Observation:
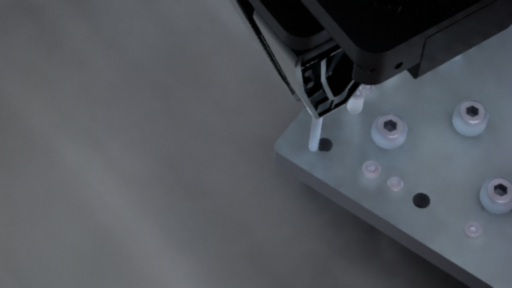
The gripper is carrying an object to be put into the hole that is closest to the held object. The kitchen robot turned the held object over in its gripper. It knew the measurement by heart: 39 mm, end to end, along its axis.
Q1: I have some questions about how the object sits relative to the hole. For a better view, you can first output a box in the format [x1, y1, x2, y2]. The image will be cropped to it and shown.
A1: [260, 90, 360, 190]
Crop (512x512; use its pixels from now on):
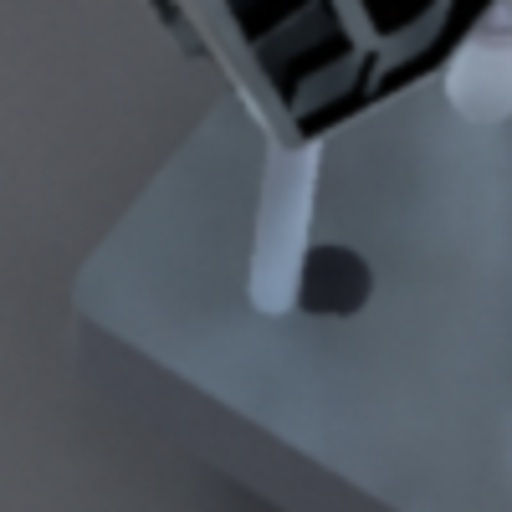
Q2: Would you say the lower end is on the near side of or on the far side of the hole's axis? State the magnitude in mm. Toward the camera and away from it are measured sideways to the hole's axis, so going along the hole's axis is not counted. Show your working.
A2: Lower end at (273, 296), hole at (329, 281)
Gap along the axis ≈ 2.3 mm
Pushed straight in, it lands at (271, 314)
Its miss has a component of 39.0 px to the near side
Scale that way ≈ 12.3 px/mm
Offset = 39.0 / 12.3 = 3.2 mm
Final answer: 3.2 mm to the near side
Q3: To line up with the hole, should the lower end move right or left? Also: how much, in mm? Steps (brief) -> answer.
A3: Lower end at (273, 296), hole at (329, 281)
Gap along the axis ≈ 2.3 mm
Pushed straight in, it lands at (271, 314)
Its miss has a component of 54.0 px left
Scale that way ≈ 14.49 px/mm
Offset = 54.0 / 14.49 = 3.7 mm
Final answer: 3.7 mm right
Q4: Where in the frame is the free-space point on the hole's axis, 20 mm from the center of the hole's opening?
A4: (348, 123)
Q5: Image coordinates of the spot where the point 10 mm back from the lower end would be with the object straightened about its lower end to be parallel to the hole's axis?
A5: (281, 219)
